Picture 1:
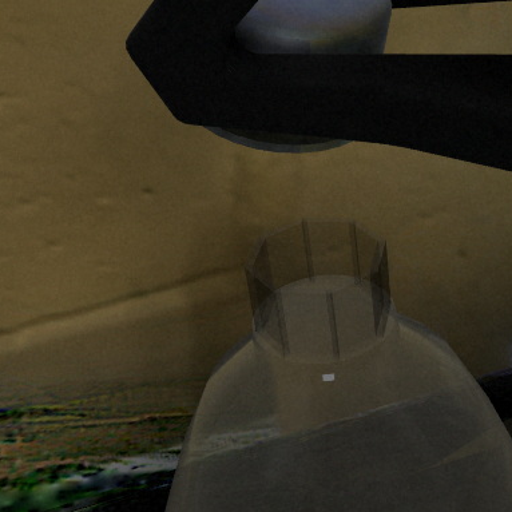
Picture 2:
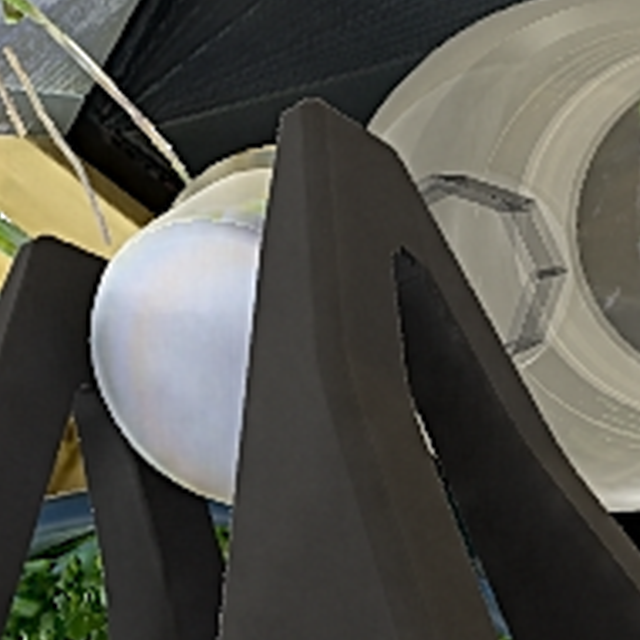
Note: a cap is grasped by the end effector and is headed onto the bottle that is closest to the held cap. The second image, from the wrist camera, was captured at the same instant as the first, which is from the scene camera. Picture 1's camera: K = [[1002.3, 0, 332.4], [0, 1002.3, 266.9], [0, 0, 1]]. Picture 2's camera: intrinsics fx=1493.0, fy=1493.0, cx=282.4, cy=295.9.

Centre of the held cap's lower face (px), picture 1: (280,87)
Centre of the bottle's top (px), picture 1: (315,253)
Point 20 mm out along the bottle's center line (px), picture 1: (303,154)
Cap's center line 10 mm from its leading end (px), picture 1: (286,32)
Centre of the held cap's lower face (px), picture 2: (300,301)
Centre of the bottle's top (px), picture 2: (435,280)
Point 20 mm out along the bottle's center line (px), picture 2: (378,291)
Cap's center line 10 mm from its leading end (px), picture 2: (260,336)
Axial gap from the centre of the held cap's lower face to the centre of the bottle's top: 0.034 m
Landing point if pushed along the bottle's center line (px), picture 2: (409,282)
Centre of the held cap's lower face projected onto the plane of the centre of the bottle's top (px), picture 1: (304,263)

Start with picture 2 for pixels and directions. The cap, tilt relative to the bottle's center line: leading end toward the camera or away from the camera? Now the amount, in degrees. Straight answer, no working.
4 degrees toward

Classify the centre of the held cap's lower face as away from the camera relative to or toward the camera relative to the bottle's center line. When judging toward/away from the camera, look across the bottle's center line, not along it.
Away

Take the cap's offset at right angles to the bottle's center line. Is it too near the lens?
No

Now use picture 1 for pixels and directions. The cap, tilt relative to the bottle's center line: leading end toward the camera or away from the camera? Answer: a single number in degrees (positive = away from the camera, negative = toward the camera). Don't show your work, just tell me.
+11
